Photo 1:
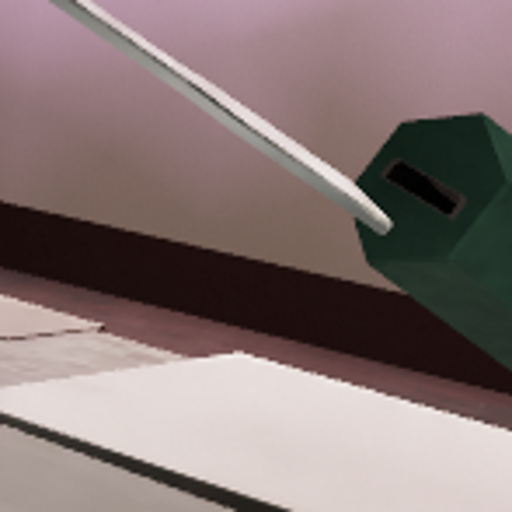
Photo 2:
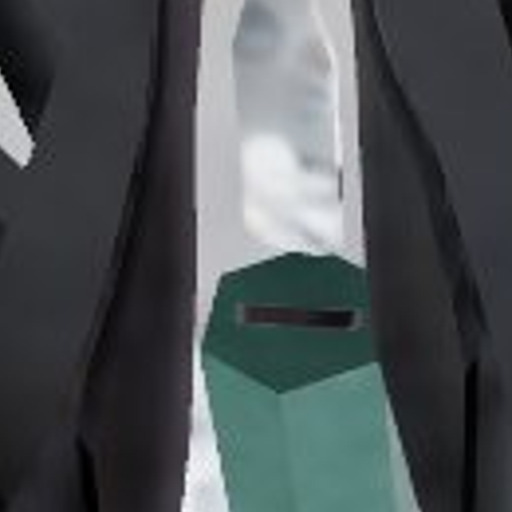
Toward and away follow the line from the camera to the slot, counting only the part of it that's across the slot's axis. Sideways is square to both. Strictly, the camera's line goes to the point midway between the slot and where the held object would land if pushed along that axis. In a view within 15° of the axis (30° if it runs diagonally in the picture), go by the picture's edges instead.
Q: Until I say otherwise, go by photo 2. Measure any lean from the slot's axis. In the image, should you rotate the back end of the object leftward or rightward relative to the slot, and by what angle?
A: Leftward, 3°
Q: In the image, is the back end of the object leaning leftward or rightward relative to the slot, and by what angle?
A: Rightward, 3°
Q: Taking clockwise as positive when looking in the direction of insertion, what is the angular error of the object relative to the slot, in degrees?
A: 10°
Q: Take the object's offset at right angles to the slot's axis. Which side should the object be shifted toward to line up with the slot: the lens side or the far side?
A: the lens side
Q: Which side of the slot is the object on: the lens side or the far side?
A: the far side
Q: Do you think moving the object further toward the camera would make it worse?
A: No
